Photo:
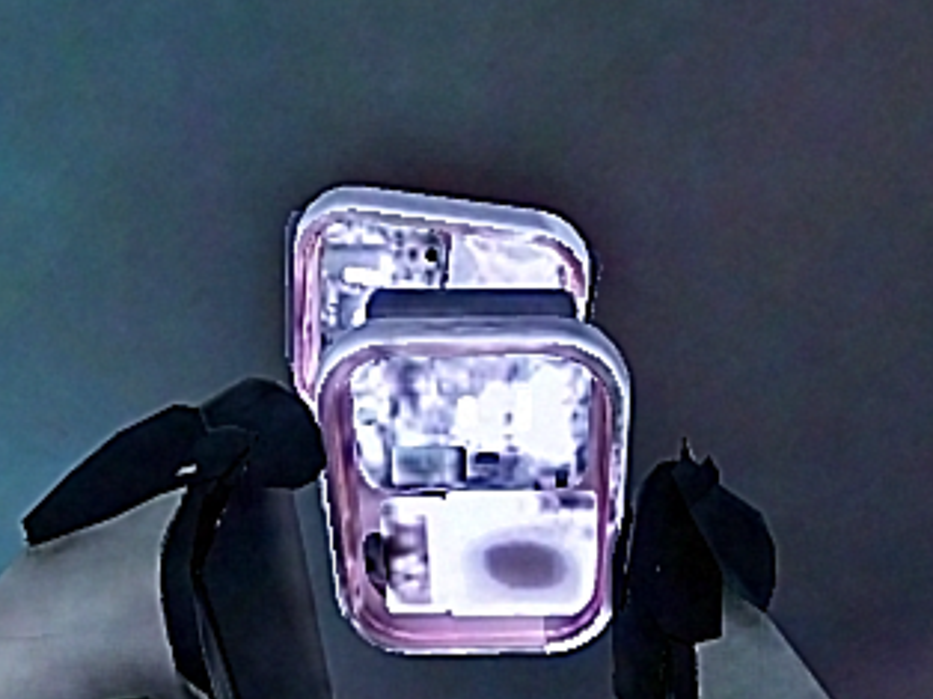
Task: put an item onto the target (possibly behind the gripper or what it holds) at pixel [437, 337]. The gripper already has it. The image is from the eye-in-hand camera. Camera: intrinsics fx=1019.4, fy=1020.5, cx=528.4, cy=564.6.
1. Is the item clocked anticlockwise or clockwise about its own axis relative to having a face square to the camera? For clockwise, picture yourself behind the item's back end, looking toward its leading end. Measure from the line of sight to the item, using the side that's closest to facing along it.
Anticlockwise
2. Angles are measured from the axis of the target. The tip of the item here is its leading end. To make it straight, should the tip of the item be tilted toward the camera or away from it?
The tip should be tilted 4.7° toward the camera.
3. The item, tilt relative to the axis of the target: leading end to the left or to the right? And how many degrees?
0.8° right
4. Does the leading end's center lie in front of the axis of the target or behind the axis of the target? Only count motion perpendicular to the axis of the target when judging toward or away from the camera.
Behind
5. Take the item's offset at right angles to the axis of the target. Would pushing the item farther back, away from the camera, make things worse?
Yes
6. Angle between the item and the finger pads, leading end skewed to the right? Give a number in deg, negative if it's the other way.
+1.3
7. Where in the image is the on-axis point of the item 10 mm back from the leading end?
[475, 503]
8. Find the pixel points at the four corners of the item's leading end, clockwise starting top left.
[334, 286], [607, 284], [594, 615], [369, 617]
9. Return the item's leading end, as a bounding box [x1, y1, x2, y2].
[334, 284, 607, 617]
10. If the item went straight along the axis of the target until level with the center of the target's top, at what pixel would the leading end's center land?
[481, 363]
